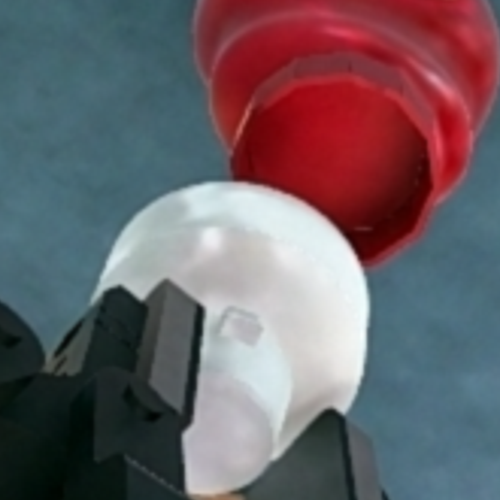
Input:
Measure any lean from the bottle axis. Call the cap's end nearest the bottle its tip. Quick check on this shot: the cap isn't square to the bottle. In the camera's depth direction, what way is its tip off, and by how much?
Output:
Toward the camera, 8°
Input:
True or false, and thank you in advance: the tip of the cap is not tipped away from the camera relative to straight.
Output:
True
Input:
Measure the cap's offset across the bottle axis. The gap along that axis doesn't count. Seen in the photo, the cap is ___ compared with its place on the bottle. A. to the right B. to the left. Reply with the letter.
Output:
B
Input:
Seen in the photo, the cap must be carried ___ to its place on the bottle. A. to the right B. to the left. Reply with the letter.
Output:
A
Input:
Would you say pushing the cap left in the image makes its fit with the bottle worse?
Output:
Yes
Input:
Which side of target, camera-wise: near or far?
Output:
Far.
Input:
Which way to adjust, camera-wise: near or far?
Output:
Near.
